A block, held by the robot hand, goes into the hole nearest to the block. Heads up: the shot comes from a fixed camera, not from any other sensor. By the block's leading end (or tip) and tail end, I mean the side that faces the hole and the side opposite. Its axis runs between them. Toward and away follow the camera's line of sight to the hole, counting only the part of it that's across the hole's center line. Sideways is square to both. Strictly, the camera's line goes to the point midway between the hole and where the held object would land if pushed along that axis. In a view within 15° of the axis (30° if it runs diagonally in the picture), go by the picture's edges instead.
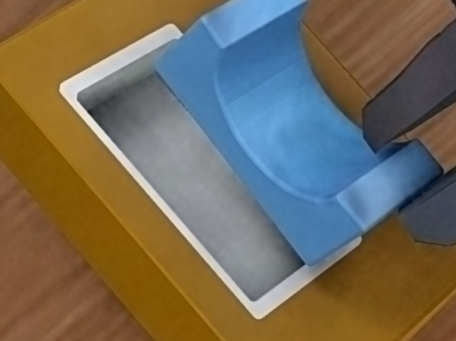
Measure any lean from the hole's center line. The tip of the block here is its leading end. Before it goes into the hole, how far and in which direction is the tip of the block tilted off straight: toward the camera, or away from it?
3° away from the camera
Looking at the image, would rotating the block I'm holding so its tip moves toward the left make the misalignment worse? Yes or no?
Yes
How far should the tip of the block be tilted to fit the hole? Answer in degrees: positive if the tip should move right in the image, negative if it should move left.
+6°
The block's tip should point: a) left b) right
b
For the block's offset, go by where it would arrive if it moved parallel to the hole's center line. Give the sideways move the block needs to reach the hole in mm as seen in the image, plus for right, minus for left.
-7 mm
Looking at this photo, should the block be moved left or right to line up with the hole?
It should be moved left.
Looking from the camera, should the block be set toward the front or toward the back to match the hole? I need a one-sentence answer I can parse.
It should be set toward the front.
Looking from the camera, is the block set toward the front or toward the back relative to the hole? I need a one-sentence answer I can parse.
It is set toward the back.
